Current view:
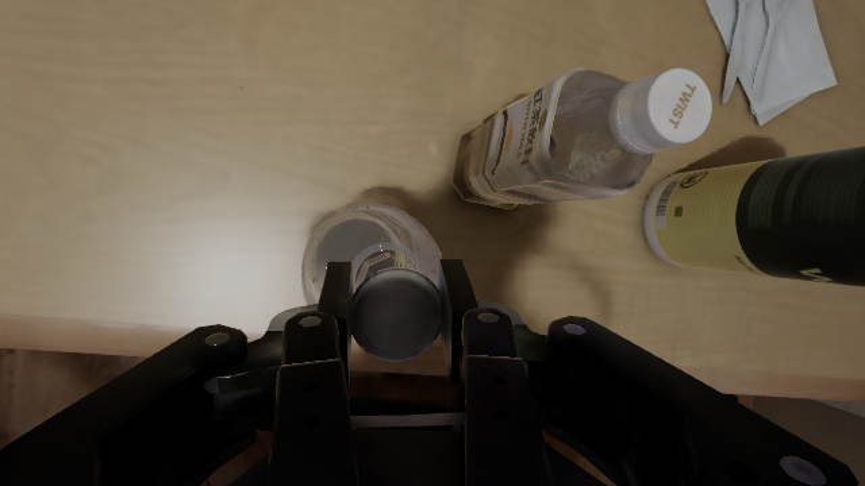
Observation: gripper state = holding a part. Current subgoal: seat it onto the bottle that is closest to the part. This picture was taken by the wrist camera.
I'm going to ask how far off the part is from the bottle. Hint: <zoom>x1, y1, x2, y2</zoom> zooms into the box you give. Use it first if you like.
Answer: <zoom>300, 200, 470, 370</zoom>
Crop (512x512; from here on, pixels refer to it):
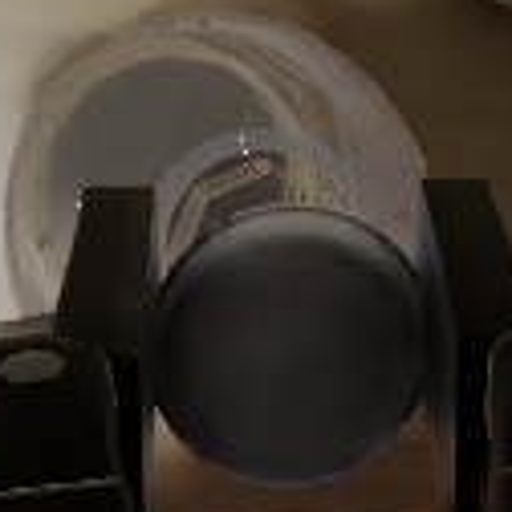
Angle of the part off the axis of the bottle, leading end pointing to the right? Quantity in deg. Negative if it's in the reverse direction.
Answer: 8
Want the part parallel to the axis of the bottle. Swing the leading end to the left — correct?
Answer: yes
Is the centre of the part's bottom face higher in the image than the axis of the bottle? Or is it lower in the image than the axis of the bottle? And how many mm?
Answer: 5 mm lower
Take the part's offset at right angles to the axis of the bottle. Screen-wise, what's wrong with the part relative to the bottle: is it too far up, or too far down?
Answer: It's too far down on the screen.
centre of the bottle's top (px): (269, 259)
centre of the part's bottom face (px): (291, 338)
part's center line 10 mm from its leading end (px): (294, 353)
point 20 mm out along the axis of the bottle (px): (296, 279)
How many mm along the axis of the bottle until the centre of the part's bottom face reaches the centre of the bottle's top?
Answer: Hard to tell from nearly end-on: roughly 25 to 45 mm. A side view would settle it.
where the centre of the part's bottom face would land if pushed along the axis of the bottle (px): (250, 297)
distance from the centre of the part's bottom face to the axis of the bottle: 5 mm
